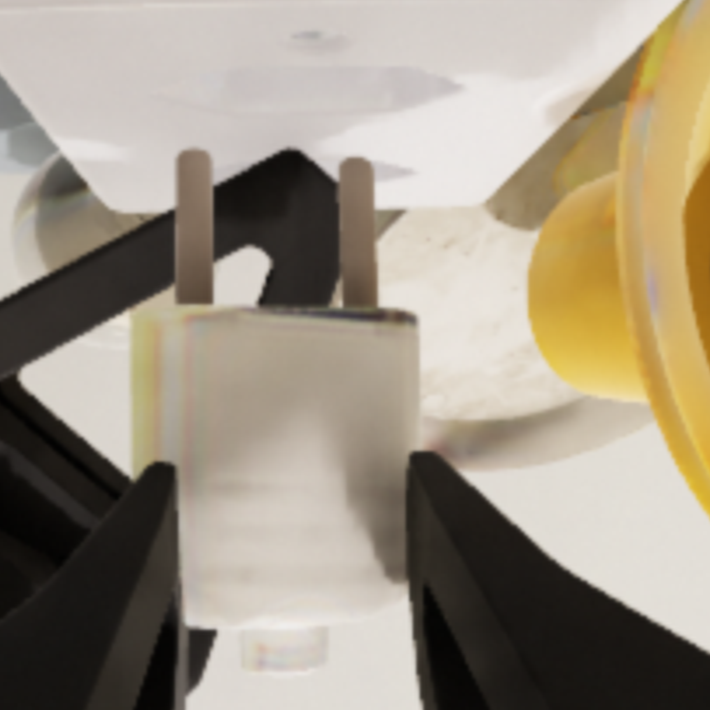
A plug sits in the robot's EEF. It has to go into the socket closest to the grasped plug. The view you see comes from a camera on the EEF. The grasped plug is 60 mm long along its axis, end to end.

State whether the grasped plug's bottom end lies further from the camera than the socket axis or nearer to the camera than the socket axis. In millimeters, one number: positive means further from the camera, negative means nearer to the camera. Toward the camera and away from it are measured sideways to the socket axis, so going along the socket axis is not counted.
-3.2
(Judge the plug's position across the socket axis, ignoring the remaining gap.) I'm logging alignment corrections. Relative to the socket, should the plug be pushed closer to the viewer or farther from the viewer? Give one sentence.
It should be pushed farther from the viewer.
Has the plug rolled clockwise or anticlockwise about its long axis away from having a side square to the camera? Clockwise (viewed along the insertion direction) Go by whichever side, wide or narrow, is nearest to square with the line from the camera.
Clockwise
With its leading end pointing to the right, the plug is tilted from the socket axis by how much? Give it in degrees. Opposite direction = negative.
0
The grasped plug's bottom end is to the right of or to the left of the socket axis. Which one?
Left
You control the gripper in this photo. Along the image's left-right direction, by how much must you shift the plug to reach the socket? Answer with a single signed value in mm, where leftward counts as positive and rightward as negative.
-4.5 mm
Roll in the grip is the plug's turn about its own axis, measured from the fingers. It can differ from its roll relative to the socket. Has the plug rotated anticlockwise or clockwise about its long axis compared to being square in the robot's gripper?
Clockwise
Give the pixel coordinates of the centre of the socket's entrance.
[312, 92]
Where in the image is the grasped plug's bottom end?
[276, 153]
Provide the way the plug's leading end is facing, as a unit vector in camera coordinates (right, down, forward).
[-0.01, -0.97, 0.24]
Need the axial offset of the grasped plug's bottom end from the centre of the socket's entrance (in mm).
8.4 mm
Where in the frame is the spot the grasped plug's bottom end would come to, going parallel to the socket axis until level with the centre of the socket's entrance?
[275, 85]
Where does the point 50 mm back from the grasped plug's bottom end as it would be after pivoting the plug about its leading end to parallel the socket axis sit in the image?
[283, 582]
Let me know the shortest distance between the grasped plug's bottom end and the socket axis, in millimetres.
5.5 mm
